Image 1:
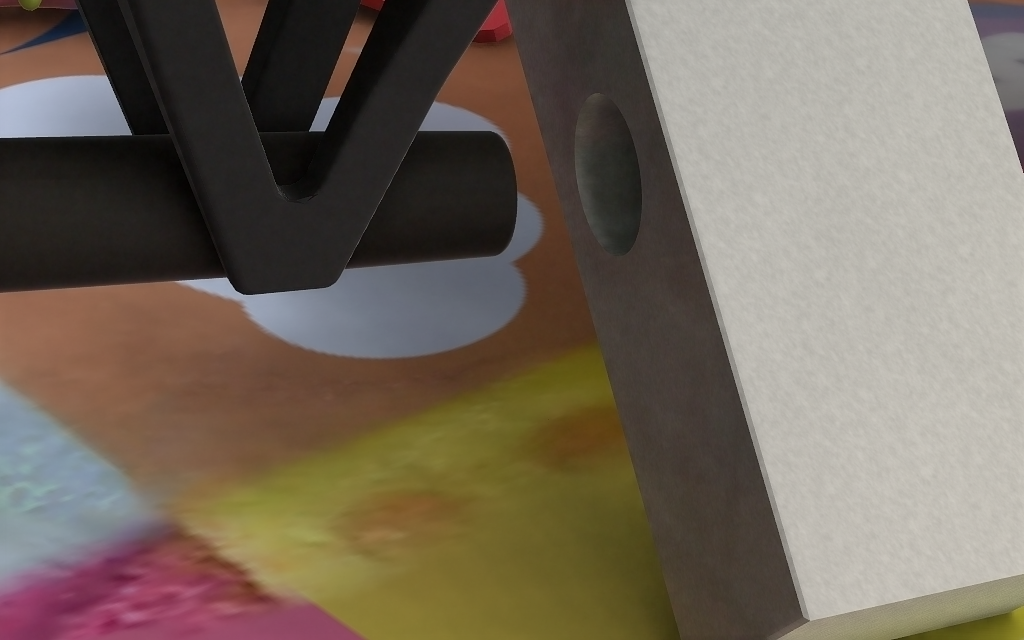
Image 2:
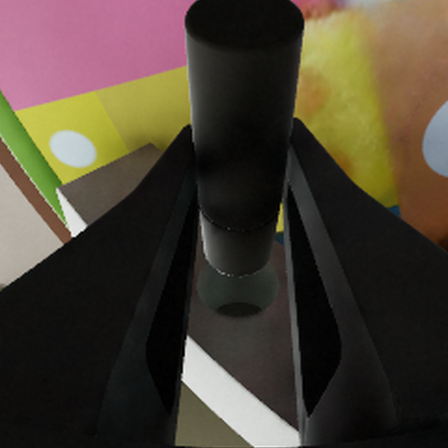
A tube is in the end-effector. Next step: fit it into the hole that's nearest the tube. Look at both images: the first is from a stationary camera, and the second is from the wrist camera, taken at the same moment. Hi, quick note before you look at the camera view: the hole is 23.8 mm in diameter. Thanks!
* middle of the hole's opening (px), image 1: [607, 175]
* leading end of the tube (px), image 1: [496, 193]
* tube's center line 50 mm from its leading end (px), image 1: [153, 208]
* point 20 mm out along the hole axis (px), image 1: [478, 194]
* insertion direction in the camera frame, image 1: [0.93, -0.16, 0.35]
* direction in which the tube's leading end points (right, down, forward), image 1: [0.93, -0.06, 0.37]
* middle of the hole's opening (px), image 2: [237, 283]
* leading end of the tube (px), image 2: [238, 249]
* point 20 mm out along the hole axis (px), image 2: [237, 244]
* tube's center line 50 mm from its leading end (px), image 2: [242, 119]
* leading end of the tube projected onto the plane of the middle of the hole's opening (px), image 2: [238, 282]
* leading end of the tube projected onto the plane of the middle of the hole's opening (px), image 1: [606, 176]
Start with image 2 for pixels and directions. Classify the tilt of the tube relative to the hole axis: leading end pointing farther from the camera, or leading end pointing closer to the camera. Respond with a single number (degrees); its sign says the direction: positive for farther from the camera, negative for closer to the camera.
5.6
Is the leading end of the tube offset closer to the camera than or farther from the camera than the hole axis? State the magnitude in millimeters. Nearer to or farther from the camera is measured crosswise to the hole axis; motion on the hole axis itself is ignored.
0 mm
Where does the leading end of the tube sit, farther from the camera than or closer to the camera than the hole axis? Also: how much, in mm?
0 mm
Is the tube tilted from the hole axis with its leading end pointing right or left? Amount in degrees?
left, 1.2°
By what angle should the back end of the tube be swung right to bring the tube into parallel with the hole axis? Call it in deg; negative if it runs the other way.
-1.2
